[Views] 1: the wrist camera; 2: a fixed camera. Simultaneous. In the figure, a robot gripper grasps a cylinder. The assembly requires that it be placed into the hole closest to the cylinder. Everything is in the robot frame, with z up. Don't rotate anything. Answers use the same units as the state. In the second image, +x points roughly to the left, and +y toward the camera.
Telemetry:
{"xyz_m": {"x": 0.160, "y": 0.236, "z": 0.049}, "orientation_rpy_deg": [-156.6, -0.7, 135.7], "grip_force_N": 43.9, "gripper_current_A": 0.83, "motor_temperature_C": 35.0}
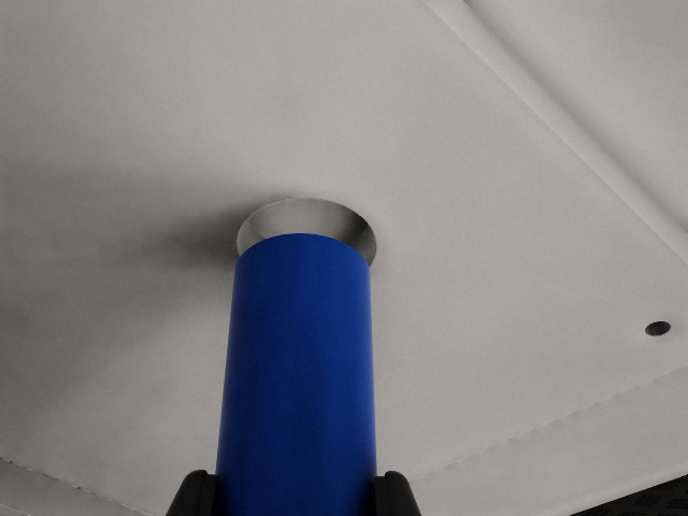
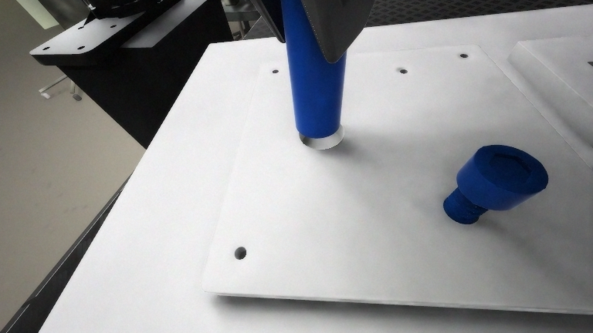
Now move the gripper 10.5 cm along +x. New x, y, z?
{"x": 0.265, "y": 0.236, "z": 0.049}
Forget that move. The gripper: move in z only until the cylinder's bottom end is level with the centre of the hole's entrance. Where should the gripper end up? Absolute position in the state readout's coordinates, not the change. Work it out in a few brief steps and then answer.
Now at {"x": 0.160, "y": 0.236, "z": 0.049}
Move by {"x": 0.000, "y": 0.000, "z": -0.006}
x: 0.160 + 0.000 = 0.160
y: 0.236 + 0.000 = 0.236
z: 0.049 - 0.006 = 0.043
=> {"x": 0.160, "y": 0.236, "z": 0.043}
